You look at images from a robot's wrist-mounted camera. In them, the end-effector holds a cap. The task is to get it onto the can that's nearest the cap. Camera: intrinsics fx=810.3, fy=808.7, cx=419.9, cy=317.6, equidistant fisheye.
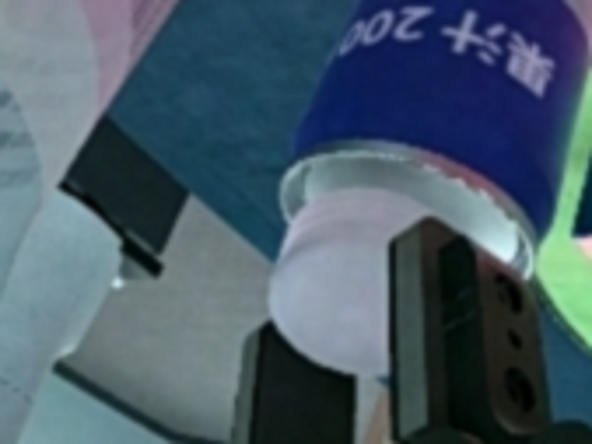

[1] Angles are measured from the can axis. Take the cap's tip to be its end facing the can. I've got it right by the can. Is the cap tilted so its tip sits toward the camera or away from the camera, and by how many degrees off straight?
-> Tip away from the camera, 22°
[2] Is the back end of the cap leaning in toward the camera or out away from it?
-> toward
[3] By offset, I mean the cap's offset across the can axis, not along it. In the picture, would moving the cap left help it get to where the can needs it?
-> No
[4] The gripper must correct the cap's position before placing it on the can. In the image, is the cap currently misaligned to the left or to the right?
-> To the left
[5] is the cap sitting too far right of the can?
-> no
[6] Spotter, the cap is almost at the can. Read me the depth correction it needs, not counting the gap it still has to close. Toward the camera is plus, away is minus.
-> -3 mm
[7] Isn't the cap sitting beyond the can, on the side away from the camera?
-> No
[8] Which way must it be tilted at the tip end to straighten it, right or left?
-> right
